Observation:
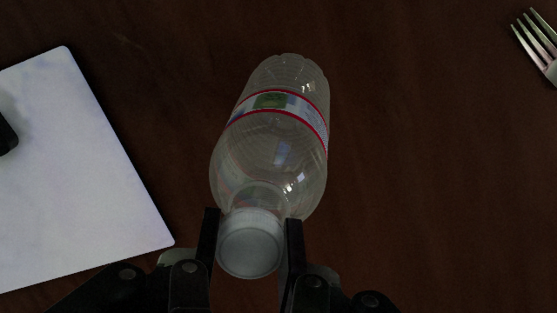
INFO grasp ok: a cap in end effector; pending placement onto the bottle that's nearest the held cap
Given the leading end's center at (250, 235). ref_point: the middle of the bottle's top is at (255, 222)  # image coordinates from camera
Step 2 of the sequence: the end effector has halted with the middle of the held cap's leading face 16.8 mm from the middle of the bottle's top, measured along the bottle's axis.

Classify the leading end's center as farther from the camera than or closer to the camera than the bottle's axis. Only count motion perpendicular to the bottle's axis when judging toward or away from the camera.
Closer
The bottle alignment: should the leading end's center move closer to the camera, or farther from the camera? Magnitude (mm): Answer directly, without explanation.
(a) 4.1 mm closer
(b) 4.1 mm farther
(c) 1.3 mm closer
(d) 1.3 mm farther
b
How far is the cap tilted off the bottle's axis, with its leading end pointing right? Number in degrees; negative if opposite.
-7
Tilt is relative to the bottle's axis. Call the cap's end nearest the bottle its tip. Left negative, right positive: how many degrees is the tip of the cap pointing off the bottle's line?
-7°
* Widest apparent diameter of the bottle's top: 55 px
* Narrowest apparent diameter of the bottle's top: 46 px
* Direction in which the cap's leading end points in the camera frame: [-0.03, -0.43, 0.90]
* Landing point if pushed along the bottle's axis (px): (255, 214)
